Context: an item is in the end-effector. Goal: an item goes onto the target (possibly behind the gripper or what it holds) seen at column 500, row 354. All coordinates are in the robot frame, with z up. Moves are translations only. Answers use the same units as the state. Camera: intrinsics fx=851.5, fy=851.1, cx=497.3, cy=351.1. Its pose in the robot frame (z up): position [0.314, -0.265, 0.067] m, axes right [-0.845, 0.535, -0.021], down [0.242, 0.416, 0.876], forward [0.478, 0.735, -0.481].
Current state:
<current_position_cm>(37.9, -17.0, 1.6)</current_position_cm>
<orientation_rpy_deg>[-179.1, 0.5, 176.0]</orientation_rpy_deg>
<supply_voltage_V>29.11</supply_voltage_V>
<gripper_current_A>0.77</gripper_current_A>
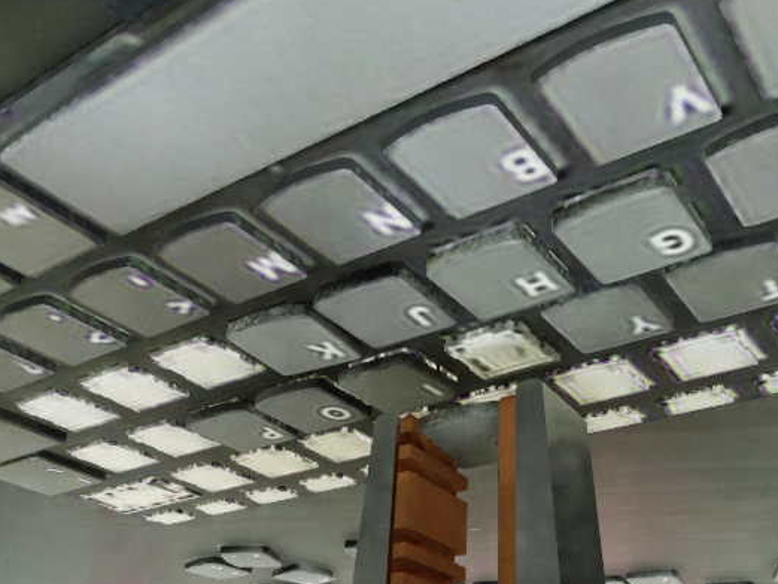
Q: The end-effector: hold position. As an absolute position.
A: (37.9, -17.0, 1.6)
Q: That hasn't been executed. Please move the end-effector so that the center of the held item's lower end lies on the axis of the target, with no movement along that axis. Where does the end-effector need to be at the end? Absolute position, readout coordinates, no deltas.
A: (37.7, -16.8, 1.6)
